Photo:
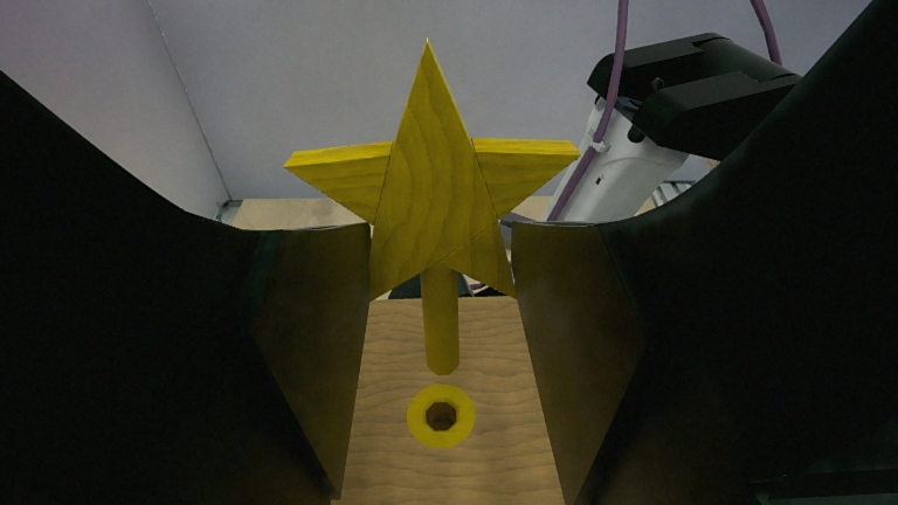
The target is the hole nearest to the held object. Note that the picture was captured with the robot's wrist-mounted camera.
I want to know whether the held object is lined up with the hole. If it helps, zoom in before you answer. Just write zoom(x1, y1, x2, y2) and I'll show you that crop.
zoom(320, 270, 520, 470)
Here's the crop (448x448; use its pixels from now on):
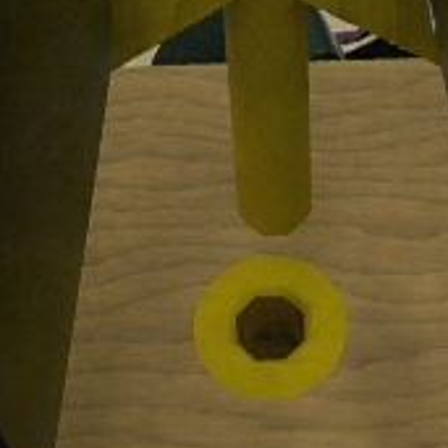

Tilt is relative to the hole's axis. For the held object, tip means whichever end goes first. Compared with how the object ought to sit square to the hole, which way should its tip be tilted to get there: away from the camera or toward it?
Away from the camera
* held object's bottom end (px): (275, 217)
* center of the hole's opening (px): (270, 324)
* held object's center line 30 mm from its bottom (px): (266, 35)
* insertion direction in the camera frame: [0.02, 0.72, 0.69]
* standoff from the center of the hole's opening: 29.7 mm
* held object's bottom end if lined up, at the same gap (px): (263, 218)
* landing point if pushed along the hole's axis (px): (281, 322)
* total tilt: 14°
